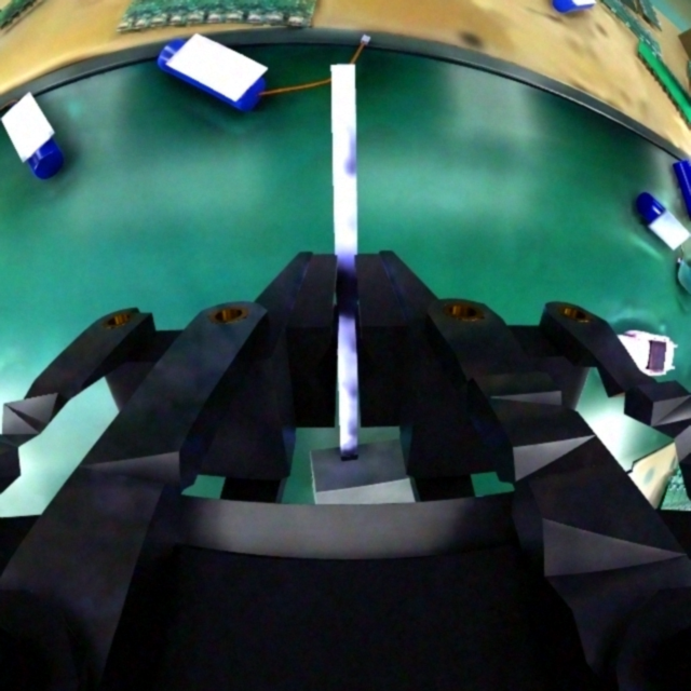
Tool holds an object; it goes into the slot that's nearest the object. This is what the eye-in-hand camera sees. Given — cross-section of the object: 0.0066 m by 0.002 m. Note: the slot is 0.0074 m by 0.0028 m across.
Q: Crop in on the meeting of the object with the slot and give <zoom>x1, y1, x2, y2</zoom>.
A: <zoom>300, 390, 410, 500</zoom>
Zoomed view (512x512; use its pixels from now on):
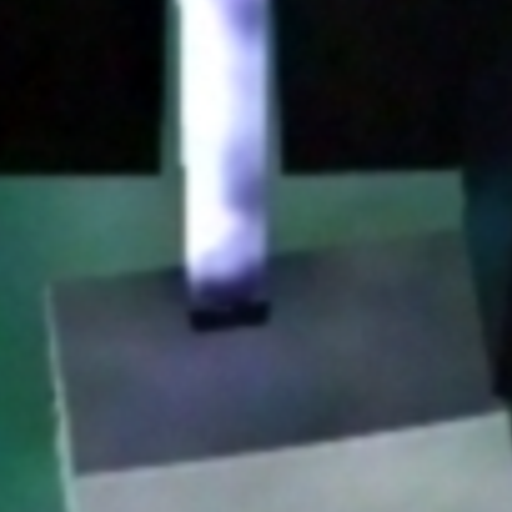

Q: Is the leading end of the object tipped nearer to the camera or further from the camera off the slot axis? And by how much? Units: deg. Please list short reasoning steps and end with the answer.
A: If it were straight, the object would be seen about 45° from end-on
It's seen about 45° from end-on
Its back end leans 45 - 45 = 0°
Answer: 0 deg

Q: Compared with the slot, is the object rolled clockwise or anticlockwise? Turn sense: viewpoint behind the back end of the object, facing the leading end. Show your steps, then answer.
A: Across its leading end, its midline runs from (189, 291) to (263, 290)
Matched to the slot, that would run from (190, 295) to (262, 285)
So it's rolled about 10° clockwise
Answer: clockwise

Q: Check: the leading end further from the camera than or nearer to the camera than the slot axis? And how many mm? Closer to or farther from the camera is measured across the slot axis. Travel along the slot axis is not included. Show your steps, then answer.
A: Leading end at (226, 290), slot at (231, 317)
Gap along the axis ≈ 1.6 mm
Pushed straight in, it lands at (226, 303)
Its miss has a component of 14.1 px further from the camera
Scale that way ≈ 7.87 px/mm
Offset = 14.1 / 7.87 = 1.8 mm
Answer: further, 1.8 mm

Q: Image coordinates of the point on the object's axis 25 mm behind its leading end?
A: (223, 72)

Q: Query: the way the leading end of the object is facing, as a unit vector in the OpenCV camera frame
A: [0.01, 0.89, 0.46]
